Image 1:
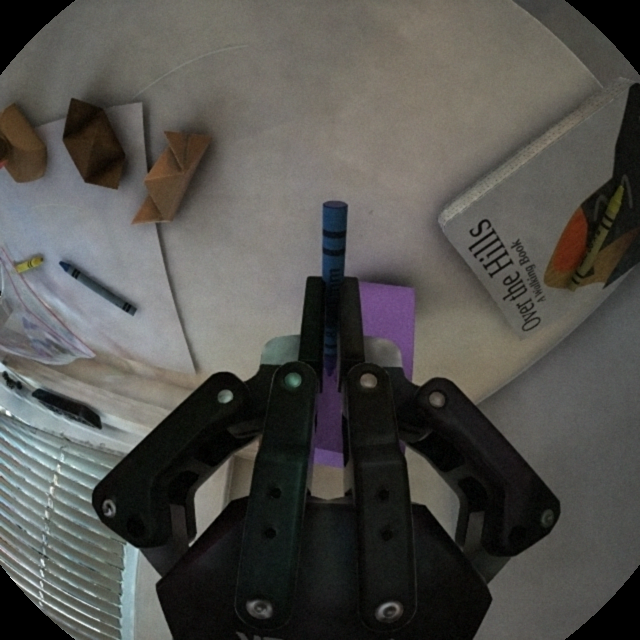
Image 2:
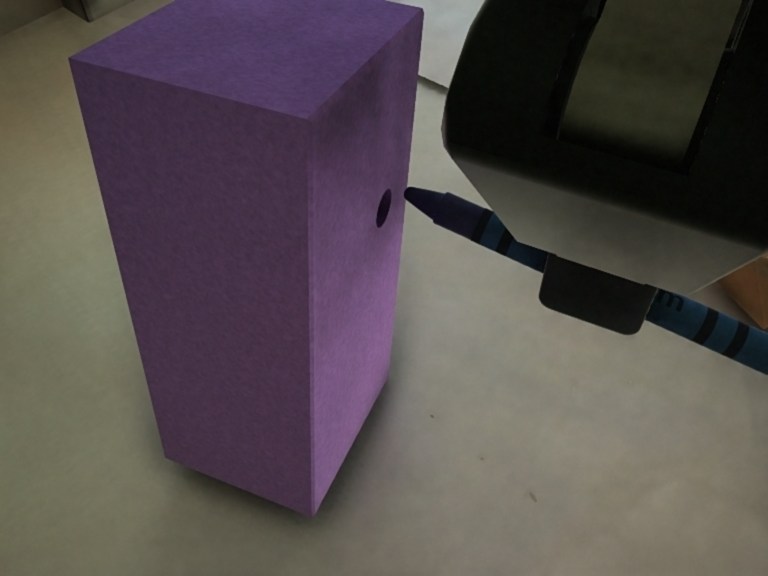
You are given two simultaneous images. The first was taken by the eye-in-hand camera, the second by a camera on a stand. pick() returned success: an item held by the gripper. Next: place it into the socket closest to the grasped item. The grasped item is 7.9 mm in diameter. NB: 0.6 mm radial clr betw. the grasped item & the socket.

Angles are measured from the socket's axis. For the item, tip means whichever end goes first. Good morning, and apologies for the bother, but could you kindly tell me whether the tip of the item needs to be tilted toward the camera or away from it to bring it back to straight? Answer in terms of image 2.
Away
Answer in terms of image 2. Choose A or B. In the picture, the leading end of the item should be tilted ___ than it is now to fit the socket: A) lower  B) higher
A
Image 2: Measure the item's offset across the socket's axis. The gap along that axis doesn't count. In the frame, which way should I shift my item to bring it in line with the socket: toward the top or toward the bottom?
bottom
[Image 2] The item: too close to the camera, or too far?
Too far
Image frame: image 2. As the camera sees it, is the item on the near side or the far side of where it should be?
the far side
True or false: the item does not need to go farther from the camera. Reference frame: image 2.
True
